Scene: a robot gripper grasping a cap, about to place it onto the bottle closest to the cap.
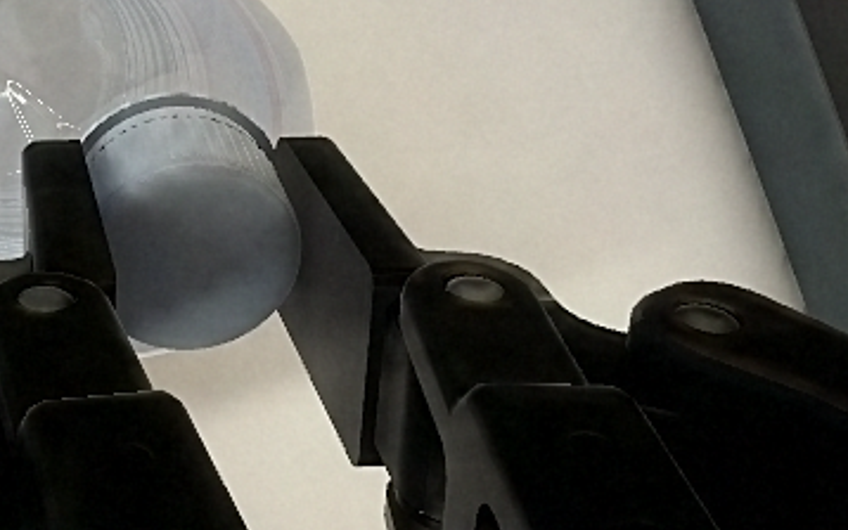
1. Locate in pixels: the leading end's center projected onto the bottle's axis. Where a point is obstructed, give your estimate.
(169, 190)
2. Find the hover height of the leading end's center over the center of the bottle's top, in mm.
5.7 mm
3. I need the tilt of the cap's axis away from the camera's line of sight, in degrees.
31.0°
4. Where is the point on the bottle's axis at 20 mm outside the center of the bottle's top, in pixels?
(200, 212)
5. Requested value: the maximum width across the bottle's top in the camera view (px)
185 px
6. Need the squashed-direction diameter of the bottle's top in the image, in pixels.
177 px
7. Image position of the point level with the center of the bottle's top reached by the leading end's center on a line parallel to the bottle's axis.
(159, 181)
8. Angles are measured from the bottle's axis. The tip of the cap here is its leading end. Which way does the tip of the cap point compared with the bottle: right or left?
Right
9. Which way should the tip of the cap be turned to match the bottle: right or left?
Left
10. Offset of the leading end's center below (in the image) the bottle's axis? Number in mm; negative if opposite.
-0.1
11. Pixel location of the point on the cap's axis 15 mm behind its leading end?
(191, 254)
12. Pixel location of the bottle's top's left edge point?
(67, 184)
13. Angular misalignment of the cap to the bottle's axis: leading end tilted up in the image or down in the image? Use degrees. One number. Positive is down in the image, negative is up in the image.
-19.7
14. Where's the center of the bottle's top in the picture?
(158, 182)
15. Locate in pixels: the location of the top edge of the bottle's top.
(159, 90)
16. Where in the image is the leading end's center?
(170, 189)
